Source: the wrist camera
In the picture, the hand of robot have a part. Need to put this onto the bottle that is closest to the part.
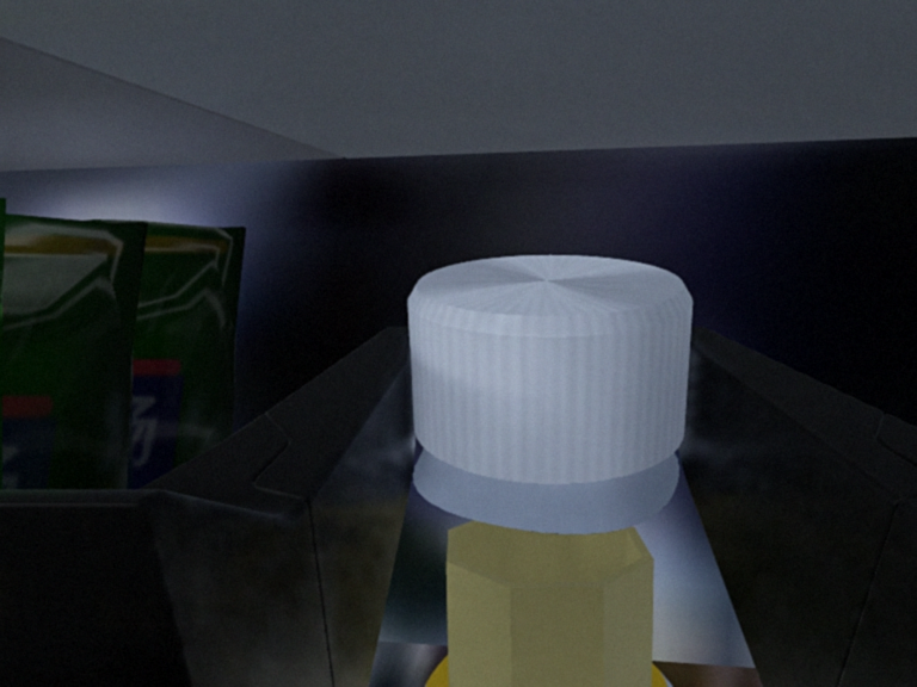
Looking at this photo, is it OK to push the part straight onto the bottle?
No. Swing the part's upper end 10° to the far side, pivoting on its bottom. Shift the part 4 mm to the far side. Then guide it straight on.
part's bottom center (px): [546, 462]
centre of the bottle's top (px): [546, 543]
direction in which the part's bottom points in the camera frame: [0.03, 0.95, 0.30]
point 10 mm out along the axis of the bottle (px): [545, 478]
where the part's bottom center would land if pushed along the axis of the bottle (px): [546, 553]
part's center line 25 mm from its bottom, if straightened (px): [545, 286]
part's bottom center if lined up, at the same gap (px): [545, 455]
